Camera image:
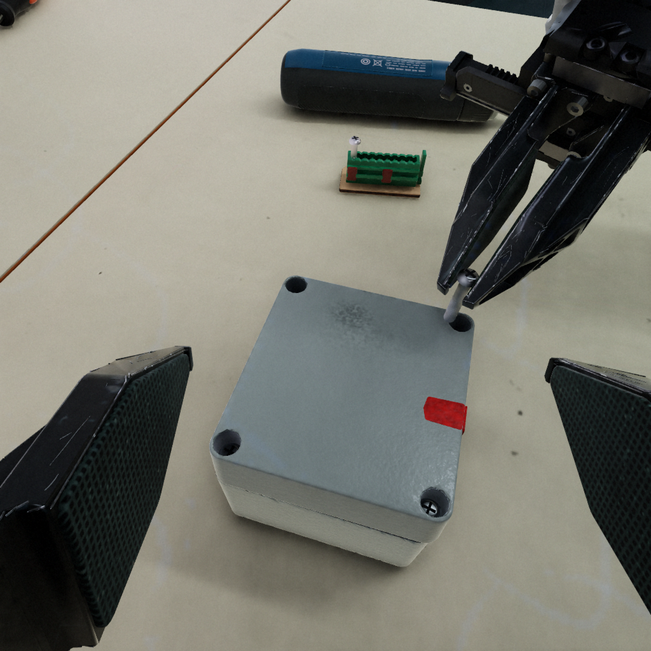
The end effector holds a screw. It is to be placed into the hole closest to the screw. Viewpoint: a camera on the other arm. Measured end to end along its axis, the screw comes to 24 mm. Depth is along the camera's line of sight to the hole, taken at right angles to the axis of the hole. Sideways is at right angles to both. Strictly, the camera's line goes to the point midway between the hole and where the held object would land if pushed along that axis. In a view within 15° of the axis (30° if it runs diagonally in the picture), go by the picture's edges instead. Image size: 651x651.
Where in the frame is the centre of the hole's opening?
x=460, y=322
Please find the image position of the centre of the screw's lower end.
x=448, y=319
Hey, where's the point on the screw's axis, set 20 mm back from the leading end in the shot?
x=466, y=281
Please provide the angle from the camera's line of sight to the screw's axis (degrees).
42.6 degrees
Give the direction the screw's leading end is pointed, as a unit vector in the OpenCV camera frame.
[-0.09, 0.61, 0.79]
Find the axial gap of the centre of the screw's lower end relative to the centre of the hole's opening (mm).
2 mm
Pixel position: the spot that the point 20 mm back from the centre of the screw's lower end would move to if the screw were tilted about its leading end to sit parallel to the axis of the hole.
x=462, y=281
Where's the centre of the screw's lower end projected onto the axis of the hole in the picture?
x=462, y=318
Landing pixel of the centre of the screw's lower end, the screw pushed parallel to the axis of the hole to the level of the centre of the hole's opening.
x=446, y=323
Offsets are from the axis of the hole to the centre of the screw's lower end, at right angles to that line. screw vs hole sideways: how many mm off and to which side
4 mm, left
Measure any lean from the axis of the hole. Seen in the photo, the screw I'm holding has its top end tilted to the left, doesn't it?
No
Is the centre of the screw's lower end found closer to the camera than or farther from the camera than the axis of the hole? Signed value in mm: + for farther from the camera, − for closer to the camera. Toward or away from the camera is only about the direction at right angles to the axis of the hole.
-3
